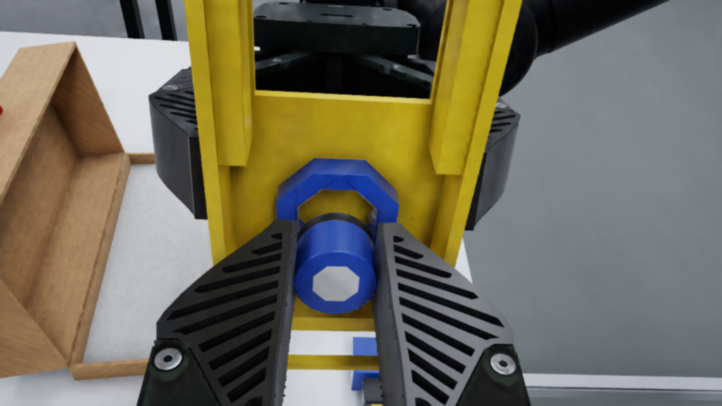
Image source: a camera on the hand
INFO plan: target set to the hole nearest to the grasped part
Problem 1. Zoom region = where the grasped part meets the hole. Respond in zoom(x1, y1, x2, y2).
zoom(250, 140, 420, 310)
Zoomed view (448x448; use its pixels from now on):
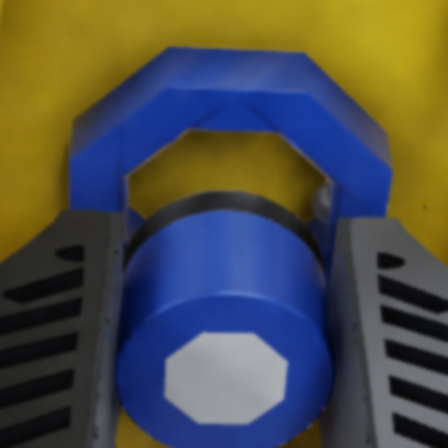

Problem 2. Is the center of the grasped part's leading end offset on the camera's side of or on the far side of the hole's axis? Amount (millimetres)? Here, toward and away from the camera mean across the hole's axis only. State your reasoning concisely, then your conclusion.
Leading end at [222, 260], hole at [227, 219]
Gap along the axis ≈ 6.8 mm
Pushed straight in, it lands at [221, 221]
Its miss has a component of 1.9 px away from the camera
Scale that way ≈ 6.74 px/mm
Offset = 1.9 / 6.74 = 0.3 mm
So: 0.3 mm to the far side

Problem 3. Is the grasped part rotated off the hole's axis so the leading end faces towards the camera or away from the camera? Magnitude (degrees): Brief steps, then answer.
If it were straight, the grasped part would be seen about 42° from end-on
It's seen about 37° from end-on
Its tail end leans 42 - 37 = 5° towards the camera, so its leading end points away from the camera
So: 5 deg away

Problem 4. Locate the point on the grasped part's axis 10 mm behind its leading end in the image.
[224, 318]

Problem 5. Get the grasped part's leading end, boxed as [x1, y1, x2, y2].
[128, 182, 317, 333]

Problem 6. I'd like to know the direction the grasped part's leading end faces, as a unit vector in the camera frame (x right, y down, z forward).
[-0.05, -0.55, 0.83]

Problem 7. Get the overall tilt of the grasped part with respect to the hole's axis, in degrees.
4
